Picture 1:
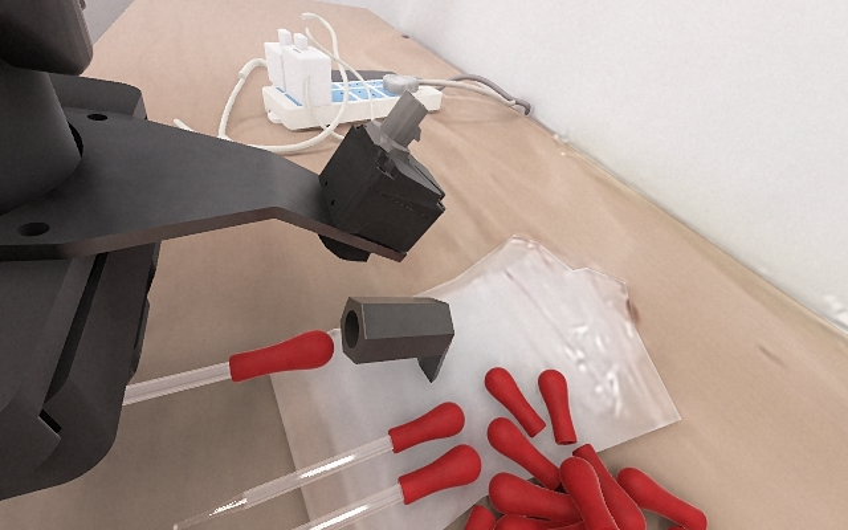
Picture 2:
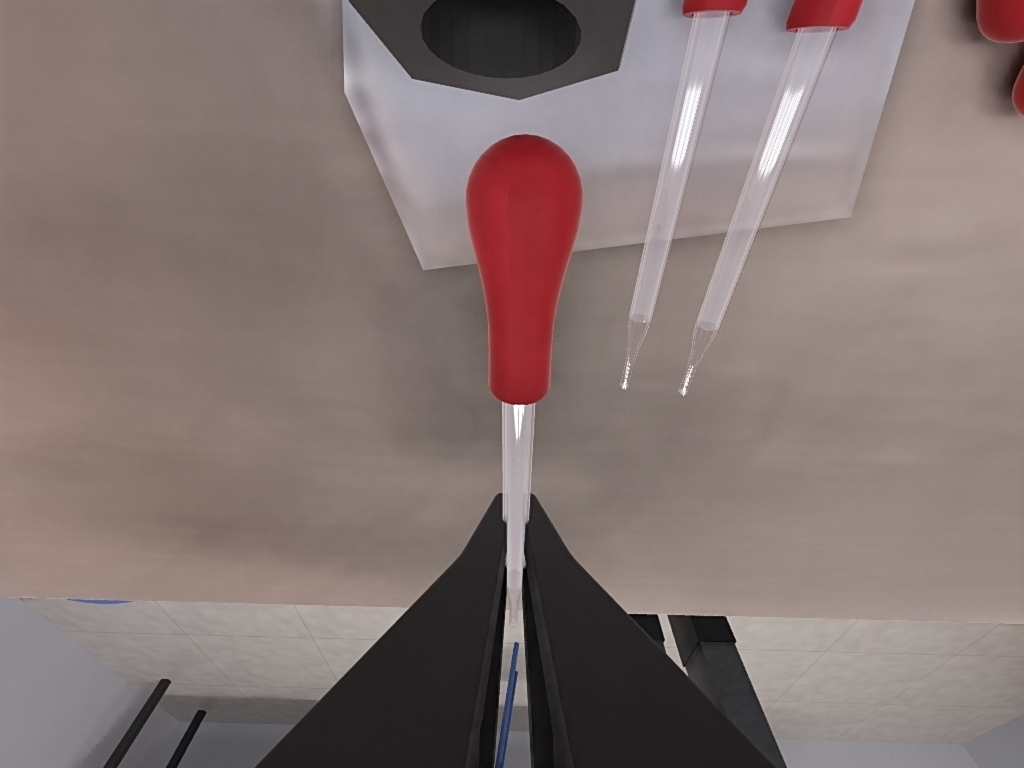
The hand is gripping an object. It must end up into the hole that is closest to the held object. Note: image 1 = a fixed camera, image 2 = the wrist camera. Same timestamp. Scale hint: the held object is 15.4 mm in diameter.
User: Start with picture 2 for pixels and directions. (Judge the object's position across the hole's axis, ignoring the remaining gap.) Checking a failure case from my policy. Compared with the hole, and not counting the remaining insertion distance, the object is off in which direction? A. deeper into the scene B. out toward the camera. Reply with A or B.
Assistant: A

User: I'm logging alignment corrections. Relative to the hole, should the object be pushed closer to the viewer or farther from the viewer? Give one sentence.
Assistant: It should be pushed closer to the viewer.

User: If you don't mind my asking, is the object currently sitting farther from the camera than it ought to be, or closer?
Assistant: farther

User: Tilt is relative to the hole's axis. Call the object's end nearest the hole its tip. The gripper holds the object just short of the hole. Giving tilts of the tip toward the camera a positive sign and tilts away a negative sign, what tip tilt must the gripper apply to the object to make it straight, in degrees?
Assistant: -17.2°

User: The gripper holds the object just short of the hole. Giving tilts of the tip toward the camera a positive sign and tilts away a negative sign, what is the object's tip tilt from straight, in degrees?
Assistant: +17.2°

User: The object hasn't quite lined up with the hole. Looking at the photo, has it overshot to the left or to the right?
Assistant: It has overshot to the right.
